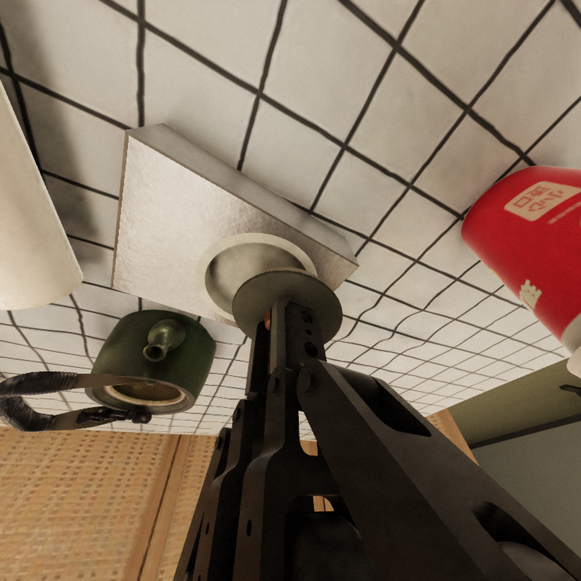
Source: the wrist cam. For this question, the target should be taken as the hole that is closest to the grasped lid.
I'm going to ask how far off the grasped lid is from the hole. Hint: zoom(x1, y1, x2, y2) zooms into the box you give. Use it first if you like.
zoom(170, 120, 440, 390)
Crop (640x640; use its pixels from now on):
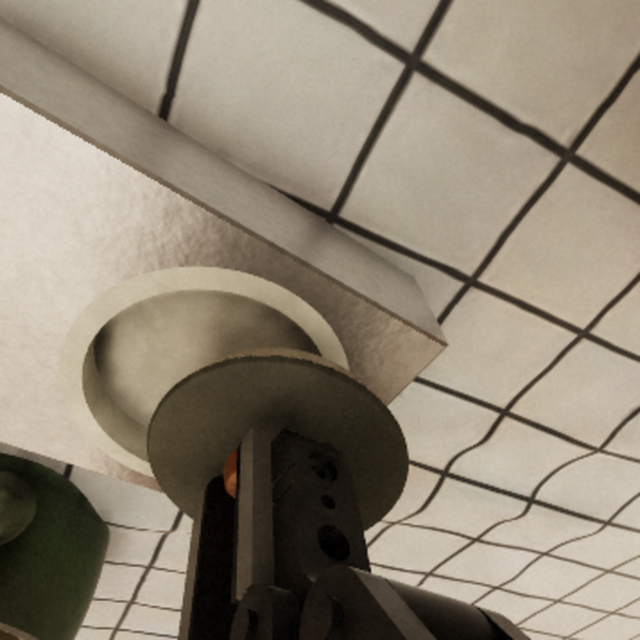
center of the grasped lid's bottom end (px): [280, 434]
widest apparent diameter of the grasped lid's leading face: 208 px
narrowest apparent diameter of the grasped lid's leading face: 156 px
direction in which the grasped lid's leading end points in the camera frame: [0.10, -0.61, 0.79]
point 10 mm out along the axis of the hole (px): [206, 425]
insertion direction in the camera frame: [-0.05, -0.67, 0.74]
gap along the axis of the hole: 8.5 mm
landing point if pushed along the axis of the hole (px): [279, 411]
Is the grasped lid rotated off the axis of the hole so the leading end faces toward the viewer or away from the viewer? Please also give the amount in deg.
away, 4°
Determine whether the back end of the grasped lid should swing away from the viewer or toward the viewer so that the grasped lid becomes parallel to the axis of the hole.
away
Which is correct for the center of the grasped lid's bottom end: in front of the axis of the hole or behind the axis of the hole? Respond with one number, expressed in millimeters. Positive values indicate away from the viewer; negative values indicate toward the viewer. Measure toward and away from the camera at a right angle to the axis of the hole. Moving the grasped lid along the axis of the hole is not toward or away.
4.4
